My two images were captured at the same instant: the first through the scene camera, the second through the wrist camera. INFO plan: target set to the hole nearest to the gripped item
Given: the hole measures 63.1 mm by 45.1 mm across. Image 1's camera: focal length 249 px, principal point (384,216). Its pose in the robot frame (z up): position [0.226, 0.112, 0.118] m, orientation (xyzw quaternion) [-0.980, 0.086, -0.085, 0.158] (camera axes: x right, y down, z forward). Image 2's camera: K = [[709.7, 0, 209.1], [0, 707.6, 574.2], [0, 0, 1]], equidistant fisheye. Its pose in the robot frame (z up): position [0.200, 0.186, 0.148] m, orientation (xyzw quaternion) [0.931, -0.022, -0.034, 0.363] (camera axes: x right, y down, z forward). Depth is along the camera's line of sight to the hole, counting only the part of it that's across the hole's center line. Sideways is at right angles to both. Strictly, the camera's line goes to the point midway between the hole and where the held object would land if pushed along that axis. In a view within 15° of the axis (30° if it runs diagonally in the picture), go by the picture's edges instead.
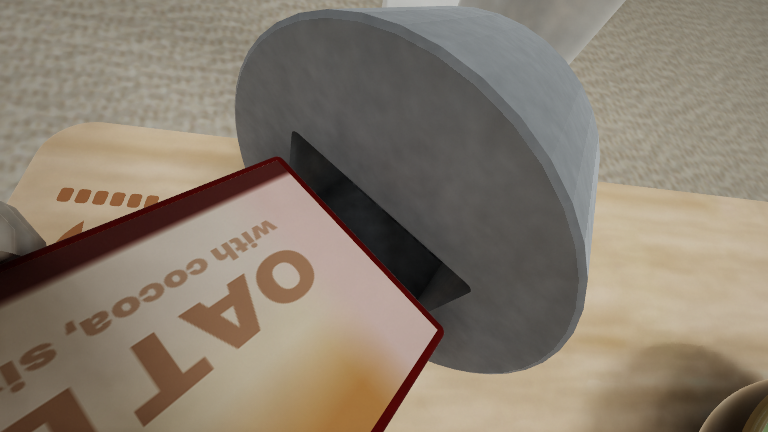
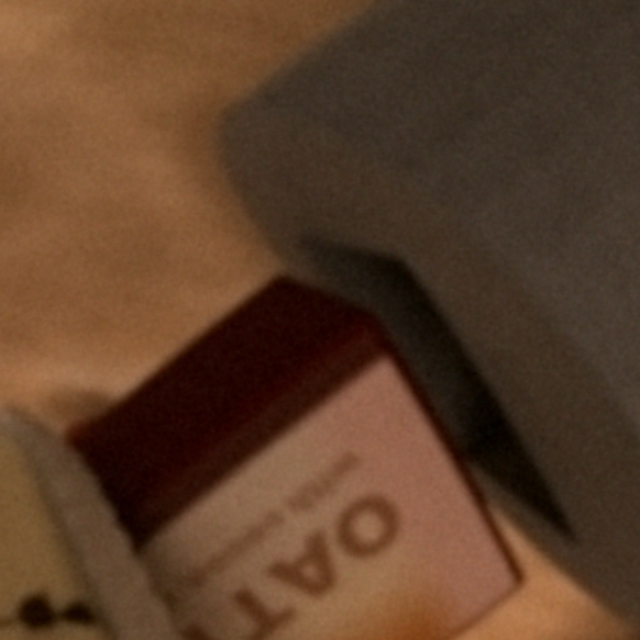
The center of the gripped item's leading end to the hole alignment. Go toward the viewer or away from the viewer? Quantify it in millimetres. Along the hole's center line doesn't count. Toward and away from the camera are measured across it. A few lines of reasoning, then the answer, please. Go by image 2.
Image 2: leading end at (409,419), hole at (442,384)
Image 1: leading end at (340,265), hole at (355,243)
Let g be the gap along the axis, d the offset away from image 2's camera, and s the offset downward in image 2
s ≈ 0.8 mm
In image 2 it looks 8.7 mm out along the axis: 0.98 g + 0.22 d = 8.7
In image 1 it looks 1.8 mm across the axis (down is positive): 0.64 d + 0.77 s = 1.8
Solving: g = 8.5 mm, d = 1.8 mm
Answer: 1.8 mm toward
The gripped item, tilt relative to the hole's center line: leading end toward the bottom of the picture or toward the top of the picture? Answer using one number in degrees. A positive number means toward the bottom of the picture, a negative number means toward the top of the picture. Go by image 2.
4
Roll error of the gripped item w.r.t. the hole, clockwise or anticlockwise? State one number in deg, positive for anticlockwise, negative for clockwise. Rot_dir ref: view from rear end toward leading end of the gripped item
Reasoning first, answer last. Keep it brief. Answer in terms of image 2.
Across its leading end, its midline runs from (319,283) to (475,530)
Matched to the hole, that would run from (319,283) to (475,530)
So it's rolled about 0°
Answer: 0
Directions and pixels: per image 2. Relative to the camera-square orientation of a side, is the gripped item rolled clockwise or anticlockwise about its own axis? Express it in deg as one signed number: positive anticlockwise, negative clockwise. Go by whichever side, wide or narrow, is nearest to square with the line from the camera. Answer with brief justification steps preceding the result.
Across its leading end, its midline runs from (319,283) to (475,530)
Square to the camera, that would run from (303,290) to (508,554)
So it's rolled about 31° clockwise
Answer: -31
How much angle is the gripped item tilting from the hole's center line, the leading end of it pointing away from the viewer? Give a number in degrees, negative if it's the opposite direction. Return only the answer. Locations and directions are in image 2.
1
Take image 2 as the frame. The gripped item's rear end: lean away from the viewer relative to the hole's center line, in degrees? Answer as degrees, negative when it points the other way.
-1
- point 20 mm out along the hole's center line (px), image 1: (308,286)
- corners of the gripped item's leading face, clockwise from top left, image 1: (279,151), (450,330), (385,348), (278,228)
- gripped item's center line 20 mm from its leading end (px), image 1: (283,312)
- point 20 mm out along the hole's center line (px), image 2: (359,458)
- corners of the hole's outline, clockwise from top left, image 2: (293,235), (403,257), (583,551), (461,457)
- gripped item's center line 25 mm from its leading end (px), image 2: (299,504)
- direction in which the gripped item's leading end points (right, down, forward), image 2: [0.78, -0.60, -0.18]
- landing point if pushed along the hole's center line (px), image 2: (443,389)
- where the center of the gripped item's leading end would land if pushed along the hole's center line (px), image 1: (358,248)
